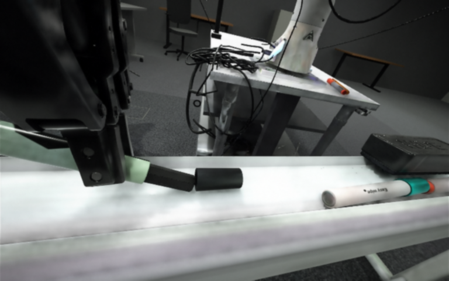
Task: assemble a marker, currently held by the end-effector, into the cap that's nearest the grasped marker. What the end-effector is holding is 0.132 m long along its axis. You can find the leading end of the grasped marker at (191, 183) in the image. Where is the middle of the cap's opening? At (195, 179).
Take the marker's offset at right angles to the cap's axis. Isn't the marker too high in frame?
No
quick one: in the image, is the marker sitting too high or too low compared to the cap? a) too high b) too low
b
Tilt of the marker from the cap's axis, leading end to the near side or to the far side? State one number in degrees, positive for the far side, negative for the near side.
16
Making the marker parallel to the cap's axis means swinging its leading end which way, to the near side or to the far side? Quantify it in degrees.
Near side, 16°
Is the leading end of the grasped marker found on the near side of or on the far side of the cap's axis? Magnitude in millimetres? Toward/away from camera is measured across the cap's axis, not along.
Can't tell exactly from this view: somewhere between 9.0 mm to the near side and 18.0 mm to the far side. I'd look again from closer, or from another side.
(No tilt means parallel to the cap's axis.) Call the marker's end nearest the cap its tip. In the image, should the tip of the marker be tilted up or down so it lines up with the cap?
up
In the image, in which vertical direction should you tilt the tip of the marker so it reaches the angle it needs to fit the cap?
Up
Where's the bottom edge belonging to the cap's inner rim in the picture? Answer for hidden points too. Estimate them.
(195, 189)
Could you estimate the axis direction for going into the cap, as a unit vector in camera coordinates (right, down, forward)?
[0.96, 0.03, 0.28]
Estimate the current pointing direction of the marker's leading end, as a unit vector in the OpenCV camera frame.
[0.83, 0.33, 0.46]
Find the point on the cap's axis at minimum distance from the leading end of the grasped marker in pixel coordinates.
(191, 179)
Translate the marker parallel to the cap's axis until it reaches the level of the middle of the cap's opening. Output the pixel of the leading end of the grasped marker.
(195, 183)
